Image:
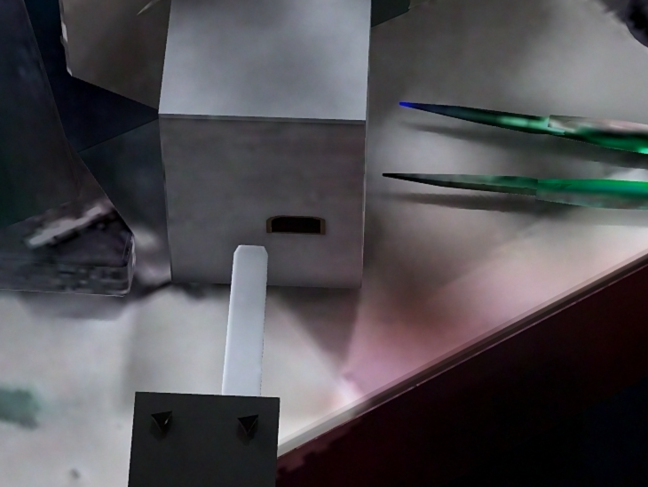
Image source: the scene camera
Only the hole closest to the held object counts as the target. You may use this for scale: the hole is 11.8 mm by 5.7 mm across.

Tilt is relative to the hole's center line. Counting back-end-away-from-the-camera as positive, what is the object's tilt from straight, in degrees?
16 degrees

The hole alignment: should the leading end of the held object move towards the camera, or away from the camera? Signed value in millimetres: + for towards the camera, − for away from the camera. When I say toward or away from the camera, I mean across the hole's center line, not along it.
-1.3

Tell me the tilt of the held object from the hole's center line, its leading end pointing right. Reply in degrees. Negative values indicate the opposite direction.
-1

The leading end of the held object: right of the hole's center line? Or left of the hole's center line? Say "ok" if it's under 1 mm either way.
left

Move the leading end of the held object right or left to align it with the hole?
right

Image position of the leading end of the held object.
(251, 246)

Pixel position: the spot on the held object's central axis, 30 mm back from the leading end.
(244, 367)

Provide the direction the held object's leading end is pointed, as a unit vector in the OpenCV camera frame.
[0.05, -0.92, 0.38]

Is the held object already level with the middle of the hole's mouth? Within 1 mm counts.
no

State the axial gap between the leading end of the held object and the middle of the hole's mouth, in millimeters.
8.7 mm

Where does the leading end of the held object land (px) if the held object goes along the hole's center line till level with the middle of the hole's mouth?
(253, 218)

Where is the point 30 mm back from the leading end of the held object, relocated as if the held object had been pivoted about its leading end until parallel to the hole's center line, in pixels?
(243, 349)

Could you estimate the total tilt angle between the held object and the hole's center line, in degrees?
16°
